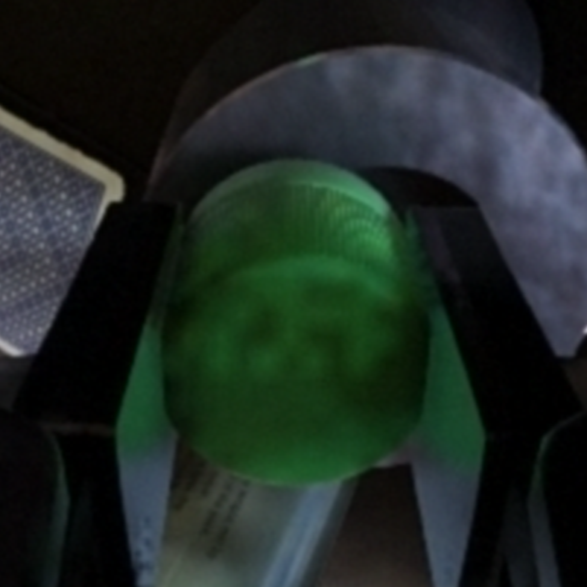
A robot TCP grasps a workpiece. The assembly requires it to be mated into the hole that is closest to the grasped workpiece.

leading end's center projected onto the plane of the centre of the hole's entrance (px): [292, 252]
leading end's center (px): [293, 265]
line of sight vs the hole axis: 32°
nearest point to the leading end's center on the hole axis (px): [379, 302]

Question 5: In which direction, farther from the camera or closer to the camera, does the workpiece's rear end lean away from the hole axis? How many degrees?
2° closer
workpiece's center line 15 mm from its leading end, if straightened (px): [296, 342]
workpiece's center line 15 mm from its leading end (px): [295, 338]
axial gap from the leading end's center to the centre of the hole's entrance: 2.9 mm
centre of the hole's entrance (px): [376, 289]

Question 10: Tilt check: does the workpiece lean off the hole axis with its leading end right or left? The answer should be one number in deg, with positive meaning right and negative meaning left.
0

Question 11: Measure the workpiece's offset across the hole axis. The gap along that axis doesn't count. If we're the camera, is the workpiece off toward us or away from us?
toward us
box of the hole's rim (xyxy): [242, 166, 505, 394]
